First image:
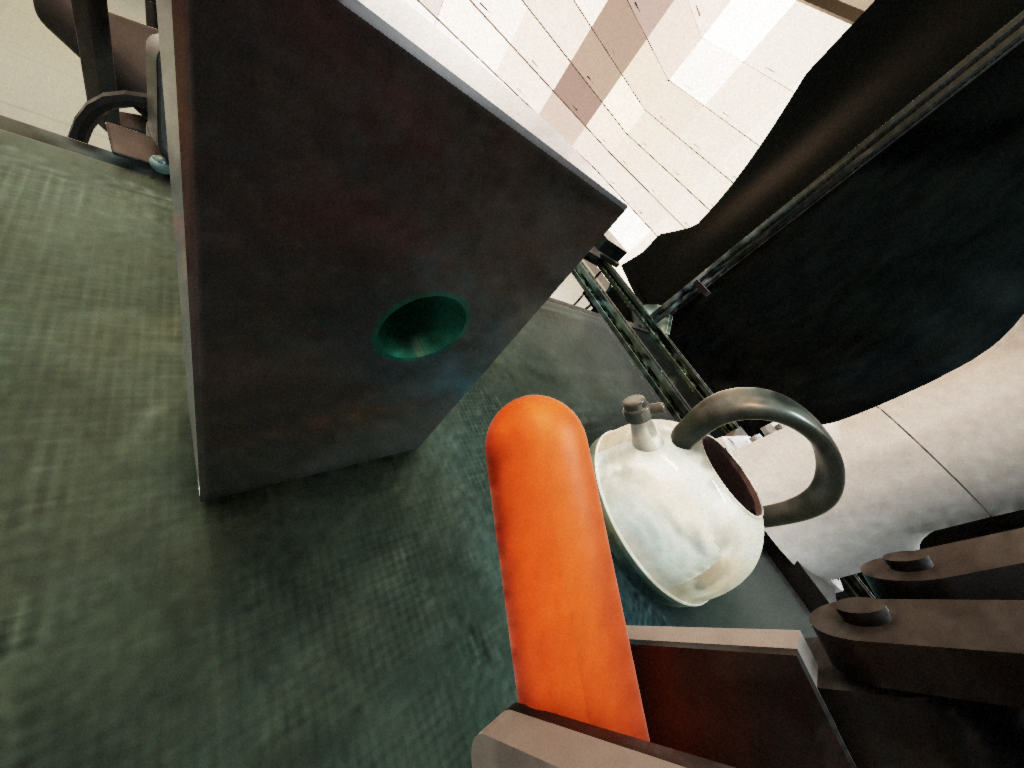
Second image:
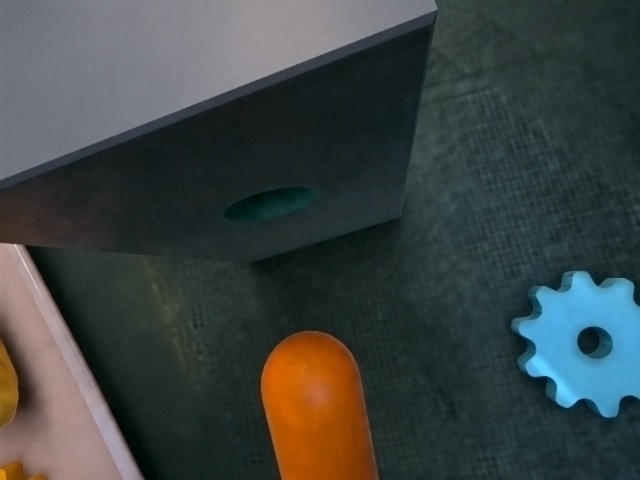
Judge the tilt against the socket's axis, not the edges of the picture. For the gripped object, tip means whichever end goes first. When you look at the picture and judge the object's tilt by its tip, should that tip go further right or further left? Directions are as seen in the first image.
The tip should go further left.
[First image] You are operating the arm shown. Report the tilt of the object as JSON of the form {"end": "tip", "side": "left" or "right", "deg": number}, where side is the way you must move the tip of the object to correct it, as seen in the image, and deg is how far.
{"end": "tip", "side": "left", "deg": 19}
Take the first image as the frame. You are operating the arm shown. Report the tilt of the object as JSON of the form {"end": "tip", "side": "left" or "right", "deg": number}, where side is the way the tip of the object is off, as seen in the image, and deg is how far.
{"end": "tip", "side": "right", "deg": 19}
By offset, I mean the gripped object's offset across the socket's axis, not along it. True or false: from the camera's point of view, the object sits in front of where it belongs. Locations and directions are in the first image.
True
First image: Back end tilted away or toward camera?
away
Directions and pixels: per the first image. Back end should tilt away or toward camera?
toward
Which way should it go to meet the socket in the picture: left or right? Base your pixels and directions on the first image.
Left
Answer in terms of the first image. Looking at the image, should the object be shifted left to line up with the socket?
Yes
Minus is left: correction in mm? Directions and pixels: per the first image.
-13.2 mm
